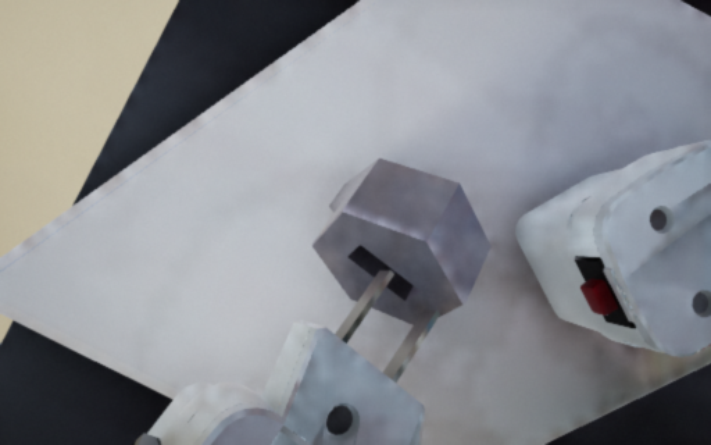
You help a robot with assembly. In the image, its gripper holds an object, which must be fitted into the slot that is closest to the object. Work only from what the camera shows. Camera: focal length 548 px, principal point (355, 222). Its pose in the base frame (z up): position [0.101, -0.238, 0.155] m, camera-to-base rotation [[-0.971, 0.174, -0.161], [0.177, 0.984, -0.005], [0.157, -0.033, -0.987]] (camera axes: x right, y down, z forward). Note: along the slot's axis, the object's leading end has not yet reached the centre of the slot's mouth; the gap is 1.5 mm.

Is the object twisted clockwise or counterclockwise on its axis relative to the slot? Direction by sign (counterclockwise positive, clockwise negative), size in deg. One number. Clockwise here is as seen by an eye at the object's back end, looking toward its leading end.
-9.7

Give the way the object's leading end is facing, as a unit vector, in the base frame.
[-0.74, -0.65, -0.18]

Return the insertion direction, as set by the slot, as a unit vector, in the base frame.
[-0.66, -0.59, -0.47]

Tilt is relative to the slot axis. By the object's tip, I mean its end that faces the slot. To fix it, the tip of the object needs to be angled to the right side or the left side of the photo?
It needs to be angled to the left side.

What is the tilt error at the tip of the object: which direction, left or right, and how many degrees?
Right, 5.0°

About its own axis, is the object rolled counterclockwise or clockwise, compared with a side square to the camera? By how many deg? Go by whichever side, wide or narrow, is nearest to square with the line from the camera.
Clockwise, 23.8°

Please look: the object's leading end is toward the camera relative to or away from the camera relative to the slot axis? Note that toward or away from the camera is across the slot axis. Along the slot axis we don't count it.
Toward

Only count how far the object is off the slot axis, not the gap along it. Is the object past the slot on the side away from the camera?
No

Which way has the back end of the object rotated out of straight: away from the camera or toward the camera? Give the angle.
Away from the camera, 17.1°

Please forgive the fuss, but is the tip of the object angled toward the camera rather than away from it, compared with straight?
Yes

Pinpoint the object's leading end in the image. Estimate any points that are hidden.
(410, 291)

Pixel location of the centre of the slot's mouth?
(383, 274)

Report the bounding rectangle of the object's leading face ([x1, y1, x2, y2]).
[379, 269, 441, 314]

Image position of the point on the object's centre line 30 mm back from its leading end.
(319, 425)

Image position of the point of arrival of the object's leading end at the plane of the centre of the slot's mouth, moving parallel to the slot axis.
(413, 286)
